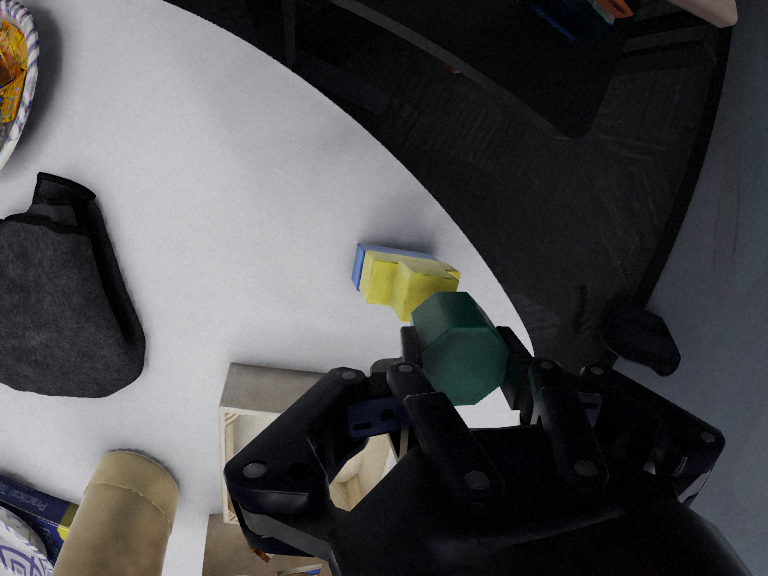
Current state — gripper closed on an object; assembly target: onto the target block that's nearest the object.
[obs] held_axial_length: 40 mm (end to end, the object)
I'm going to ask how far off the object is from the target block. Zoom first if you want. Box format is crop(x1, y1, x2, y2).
crop(350, 210, 550, 410)
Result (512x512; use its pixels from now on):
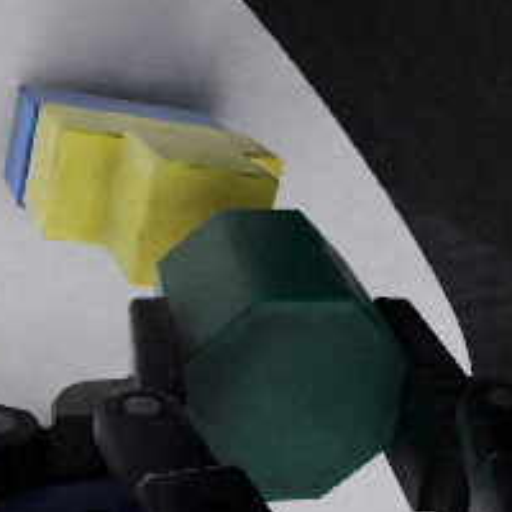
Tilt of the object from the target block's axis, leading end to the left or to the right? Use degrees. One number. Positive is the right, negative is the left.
+12
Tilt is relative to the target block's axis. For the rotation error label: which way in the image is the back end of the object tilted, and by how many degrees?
Left, 12°
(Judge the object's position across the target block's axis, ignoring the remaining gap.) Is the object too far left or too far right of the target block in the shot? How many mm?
Left, 2.5 mm
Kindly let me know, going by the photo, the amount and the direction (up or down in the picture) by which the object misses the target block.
Down, 1.5 mm
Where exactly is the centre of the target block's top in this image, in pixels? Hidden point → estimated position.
[205, 232]
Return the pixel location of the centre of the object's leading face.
[248, 298]
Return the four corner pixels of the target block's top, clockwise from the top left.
[156, 157], [283, 178], [249, 301], [125, 287]
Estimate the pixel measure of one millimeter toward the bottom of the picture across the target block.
4.2
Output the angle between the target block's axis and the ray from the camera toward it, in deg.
28°
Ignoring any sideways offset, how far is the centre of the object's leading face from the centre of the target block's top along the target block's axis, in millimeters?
32.5 mm
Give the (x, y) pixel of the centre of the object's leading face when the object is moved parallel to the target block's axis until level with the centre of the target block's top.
[194, 240]
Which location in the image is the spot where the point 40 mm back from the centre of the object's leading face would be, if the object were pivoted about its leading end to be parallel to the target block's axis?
[340, 398]
